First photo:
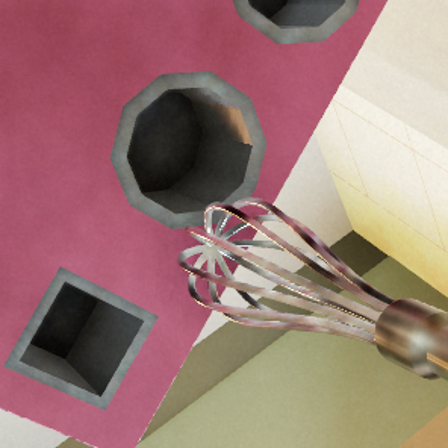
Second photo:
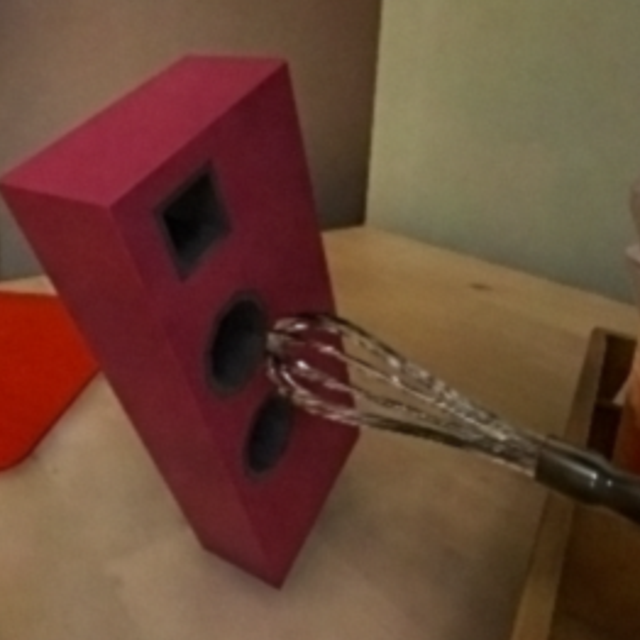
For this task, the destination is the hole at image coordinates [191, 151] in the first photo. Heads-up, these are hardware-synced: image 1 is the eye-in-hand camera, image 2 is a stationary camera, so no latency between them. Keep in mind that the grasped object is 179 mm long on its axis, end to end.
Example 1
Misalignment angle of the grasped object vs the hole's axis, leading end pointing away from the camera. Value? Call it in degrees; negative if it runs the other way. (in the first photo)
-5
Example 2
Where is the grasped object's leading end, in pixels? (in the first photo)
[212, 245]
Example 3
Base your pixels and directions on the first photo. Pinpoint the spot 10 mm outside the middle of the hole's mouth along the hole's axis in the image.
[211, 157]
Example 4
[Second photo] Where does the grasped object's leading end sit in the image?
[271, 340]
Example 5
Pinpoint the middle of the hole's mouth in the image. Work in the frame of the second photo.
[238, 343]
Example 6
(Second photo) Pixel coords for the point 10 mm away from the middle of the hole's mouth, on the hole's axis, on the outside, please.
[273, 354]
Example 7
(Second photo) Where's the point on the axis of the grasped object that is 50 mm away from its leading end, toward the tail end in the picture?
[510, 442]
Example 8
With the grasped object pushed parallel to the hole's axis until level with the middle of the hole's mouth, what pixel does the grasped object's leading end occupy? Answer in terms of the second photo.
[212, 322]
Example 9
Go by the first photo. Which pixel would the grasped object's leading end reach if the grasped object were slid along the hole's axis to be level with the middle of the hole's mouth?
[181, 229]
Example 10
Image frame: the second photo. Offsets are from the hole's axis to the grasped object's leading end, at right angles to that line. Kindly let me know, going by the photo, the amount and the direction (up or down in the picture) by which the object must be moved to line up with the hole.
Down, 2.8 mm
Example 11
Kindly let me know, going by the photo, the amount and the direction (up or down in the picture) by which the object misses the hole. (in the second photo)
Up, 2.8 mm
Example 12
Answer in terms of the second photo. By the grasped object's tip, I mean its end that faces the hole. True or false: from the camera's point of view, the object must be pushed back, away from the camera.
True
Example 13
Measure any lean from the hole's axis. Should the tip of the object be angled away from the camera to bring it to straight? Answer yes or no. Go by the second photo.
no
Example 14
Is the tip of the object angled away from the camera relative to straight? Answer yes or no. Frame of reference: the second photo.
yes
